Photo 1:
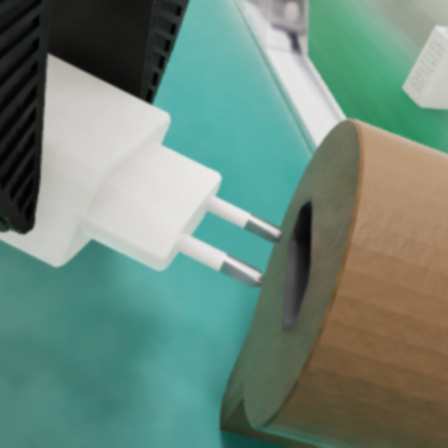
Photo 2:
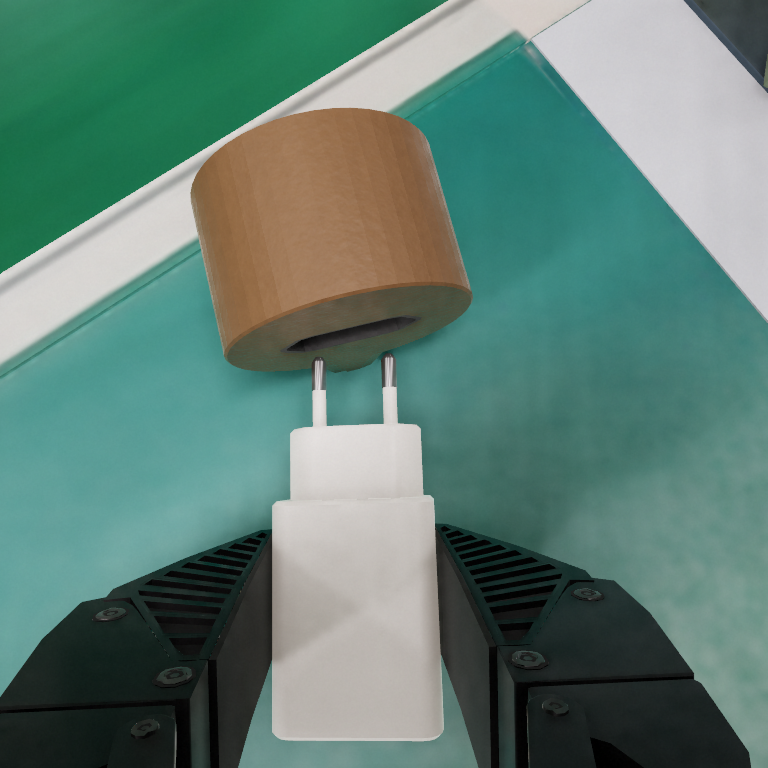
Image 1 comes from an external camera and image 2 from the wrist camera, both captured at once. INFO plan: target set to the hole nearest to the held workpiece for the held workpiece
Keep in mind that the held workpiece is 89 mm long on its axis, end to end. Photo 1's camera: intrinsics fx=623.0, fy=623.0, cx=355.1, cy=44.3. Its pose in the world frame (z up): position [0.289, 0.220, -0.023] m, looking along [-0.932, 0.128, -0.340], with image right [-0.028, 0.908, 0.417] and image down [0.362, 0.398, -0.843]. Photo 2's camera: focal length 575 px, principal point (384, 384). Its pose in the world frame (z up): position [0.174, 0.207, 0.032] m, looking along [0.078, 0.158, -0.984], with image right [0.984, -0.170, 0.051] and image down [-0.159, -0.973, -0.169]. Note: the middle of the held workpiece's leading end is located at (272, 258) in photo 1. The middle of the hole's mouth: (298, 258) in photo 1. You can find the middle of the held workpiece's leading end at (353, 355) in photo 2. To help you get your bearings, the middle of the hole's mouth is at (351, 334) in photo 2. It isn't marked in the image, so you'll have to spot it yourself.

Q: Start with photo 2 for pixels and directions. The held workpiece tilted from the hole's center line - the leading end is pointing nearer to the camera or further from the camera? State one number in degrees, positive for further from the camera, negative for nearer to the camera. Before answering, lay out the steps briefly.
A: If it were straight, the held workpiece would be seen about 78° from end-on
It's seen about 78° from end-on
Its tail end leans 78 - 78 = 0°
Answer: 0
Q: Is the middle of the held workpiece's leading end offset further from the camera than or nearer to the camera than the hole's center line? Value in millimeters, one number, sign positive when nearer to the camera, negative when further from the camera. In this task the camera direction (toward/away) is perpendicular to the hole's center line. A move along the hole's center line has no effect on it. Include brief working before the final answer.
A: Photo 2: leading end at (353, 355), hole at (351, 334)
Photo 1: leading end at (272, 258), hole at (298, 258)
Let g be the gap along the axis, d the offset away from photo 2's camera, and s the offset to the right in photo 2
s ≈ -0.9 mm
In photo 2 it looks 5.5 mm out along the axis: 0.97 g + 0.25 d = 5.5
In photo 1 it looks 1.8 mm across the axis (down is positive): 0.8 d + 0.6 s = 1.8
Solving: g = 4.9 mm, d = 2.9 mm
Answer: -2.9
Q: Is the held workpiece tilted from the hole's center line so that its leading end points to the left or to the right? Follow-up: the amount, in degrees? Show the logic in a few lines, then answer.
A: Leading end at (353, 355)
50 mm back along its center line: (357, 550)
If it were straight, that would be at (400, 544)
The difference has a component of 43.1 px to the left
At about 3.99 px/mm, that's 43.1 / 3.99 = 10.8 mm
Its tail end leans asin(10.8 / 50) = 12° that way, so its leading end points to the right
Answer: Right, 12 degrees
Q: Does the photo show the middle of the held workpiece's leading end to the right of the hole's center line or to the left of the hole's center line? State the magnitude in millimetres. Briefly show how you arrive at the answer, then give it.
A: Leading end at (353, 355), hole at (351, 334)
Gap along the axis ≈ 4.9 mm
Pushed straight in, it lands at (349, 338)
Its miss has a component of 3.5 px to the left
Scale that way ≈ 3.79 px/mm
Offset = 3.5 / 3.79 = 0.9 mm
Answer: Left, 0.9 mm
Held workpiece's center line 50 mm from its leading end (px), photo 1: (69, 158)
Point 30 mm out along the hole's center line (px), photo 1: (165, 215)
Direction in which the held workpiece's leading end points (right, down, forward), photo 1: [0.90, 0.44, 0.00]
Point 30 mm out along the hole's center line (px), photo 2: (379, 446)
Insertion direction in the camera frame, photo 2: [-0.25, -0.96, 0.15]
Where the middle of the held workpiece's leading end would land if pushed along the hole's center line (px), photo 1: (293, 265)
